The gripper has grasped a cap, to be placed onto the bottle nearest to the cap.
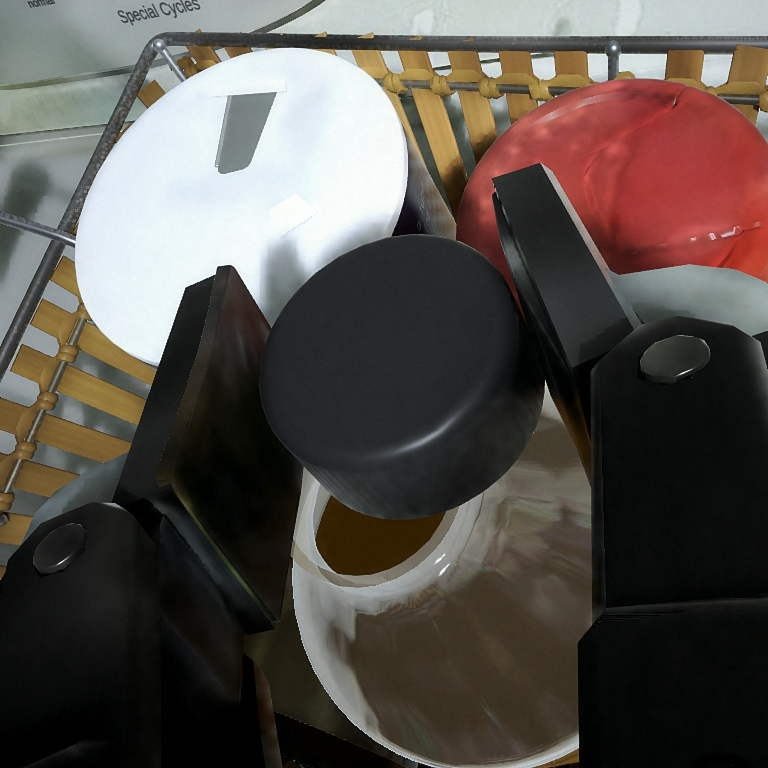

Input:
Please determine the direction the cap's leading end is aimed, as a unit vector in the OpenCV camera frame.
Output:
[0.35, 0.51, 0.79]
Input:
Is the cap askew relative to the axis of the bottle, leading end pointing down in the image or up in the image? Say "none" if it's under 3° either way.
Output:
down
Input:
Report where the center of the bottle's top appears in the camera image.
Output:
(364, 480)
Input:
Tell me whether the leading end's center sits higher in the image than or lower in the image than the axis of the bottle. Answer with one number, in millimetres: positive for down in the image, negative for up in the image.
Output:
-6.4
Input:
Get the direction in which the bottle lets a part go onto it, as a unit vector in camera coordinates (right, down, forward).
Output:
[0.34, 0.38, 0.86]
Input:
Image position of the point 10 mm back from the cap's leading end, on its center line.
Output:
(391, 355)
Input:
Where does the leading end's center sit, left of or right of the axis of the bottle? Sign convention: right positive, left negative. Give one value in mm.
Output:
10.0
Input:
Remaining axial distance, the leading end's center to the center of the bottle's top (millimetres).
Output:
7.7 mm
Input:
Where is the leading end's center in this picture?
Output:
(420, 401)
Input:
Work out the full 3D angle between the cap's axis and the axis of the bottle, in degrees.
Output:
9°
